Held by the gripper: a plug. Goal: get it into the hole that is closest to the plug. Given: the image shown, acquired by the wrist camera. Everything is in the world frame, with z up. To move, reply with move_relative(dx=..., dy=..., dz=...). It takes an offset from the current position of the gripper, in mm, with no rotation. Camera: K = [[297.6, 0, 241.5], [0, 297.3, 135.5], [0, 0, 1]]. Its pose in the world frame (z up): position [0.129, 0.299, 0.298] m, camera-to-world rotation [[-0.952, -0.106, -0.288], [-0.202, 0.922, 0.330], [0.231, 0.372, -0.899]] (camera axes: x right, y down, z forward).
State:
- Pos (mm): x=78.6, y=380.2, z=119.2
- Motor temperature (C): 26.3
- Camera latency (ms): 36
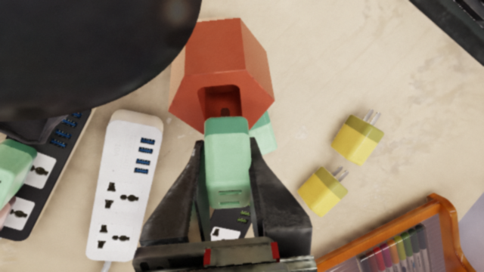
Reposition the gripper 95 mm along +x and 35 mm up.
move_relative(dx=95.0, dy=0.0, dz=35.0)
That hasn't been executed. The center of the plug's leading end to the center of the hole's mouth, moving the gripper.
move_relative(dx=3.1, dy=-4.4, dz=-1.7)
